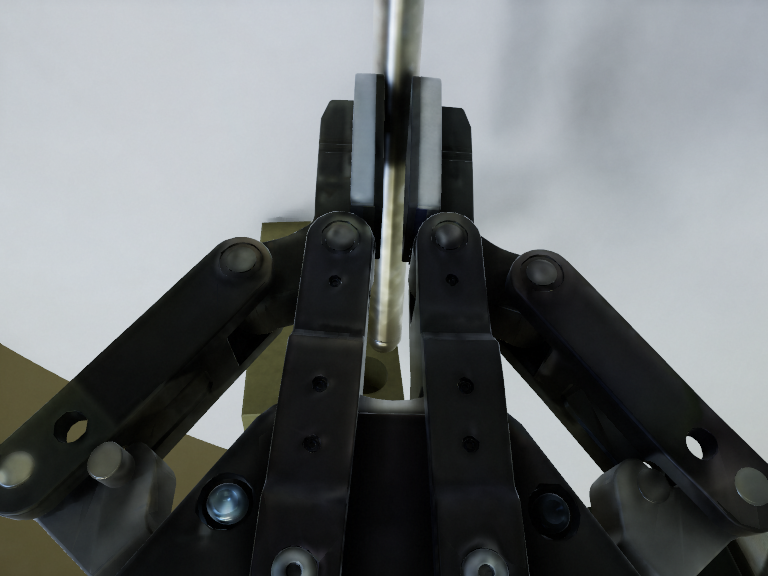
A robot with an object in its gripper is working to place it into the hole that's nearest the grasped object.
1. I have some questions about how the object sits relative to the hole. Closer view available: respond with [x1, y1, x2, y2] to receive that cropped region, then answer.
[290, 260, 460, 430]
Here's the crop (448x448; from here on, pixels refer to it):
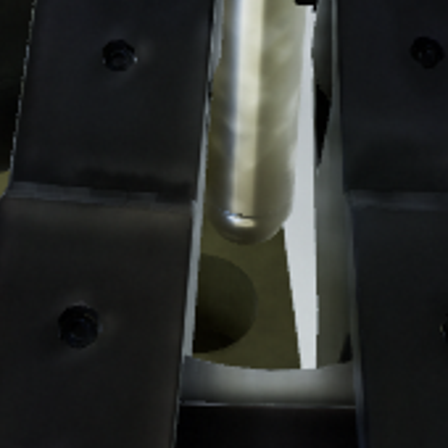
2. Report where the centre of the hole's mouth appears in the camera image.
[194, 302]
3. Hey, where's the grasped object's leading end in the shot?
[245, 225]
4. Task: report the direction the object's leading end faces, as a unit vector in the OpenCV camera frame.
[-0.04, 0.75, 0.67]
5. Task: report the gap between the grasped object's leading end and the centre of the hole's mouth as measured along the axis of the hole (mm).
10.4
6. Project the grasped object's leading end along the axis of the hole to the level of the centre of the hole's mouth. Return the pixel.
[243, 284]
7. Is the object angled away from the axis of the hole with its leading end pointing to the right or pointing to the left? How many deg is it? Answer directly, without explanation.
1 degree left
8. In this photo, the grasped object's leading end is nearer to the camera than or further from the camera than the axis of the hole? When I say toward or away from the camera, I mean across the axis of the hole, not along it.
further
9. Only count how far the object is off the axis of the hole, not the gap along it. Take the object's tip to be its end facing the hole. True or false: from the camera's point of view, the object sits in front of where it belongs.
False
